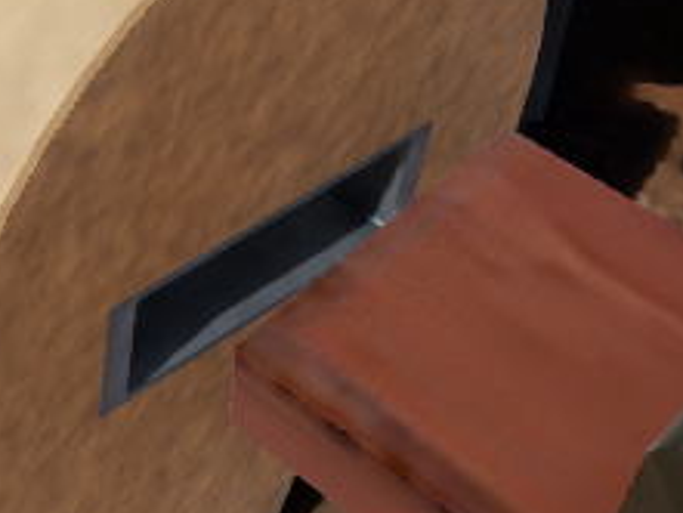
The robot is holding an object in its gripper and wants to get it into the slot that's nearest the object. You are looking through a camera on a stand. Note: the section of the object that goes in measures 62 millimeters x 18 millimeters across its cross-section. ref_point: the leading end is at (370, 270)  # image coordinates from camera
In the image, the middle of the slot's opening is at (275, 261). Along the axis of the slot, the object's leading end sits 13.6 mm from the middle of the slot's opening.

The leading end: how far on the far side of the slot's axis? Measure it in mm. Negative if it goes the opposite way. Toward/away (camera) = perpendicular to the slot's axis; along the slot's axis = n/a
1
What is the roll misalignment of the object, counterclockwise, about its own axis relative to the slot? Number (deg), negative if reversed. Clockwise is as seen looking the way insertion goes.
10
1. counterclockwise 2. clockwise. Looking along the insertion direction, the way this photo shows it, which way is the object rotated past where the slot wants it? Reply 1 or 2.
1
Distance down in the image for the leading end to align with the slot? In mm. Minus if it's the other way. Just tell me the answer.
7
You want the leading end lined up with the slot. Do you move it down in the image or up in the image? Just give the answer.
Down
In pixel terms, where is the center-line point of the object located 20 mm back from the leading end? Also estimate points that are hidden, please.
(476, 341)
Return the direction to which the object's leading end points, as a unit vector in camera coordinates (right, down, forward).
[-0.70, -0.56, 0.43]
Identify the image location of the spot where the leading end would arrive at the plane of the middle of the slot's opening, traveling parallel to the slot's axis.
(303, 225)
